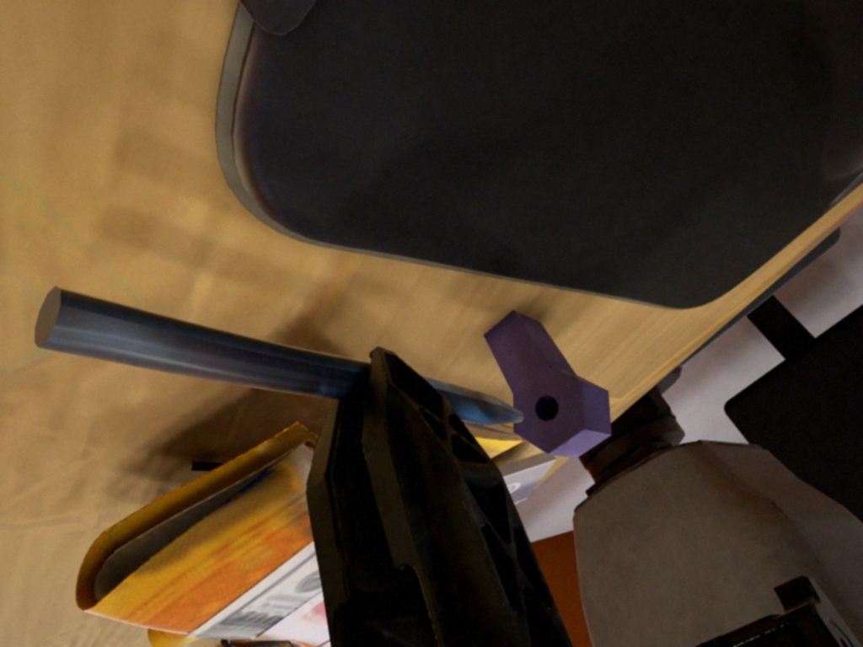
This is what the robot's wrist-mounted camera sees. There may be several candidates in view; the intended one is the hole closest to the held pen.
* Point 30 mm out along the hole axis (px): (501, 397)
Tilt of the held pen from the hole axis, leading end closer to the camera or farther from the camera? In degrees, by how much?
1° closer
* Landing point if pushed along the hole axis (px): (544, 421)
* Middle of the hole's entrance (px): (546, 408)
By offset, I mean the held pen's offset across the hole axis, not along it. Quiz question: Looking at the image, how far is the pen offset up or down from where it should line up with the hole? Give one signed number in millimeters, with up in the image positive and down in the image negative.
-5 mm
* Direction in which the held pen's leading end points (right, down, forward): [0.65, 0.23, 0.73]
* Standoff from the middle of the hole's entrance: 17 mm
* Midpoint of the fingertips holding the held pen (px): (363, 367)
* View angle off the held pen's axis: 32°
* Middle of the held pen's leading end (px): (518, 416)
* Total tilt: 1°
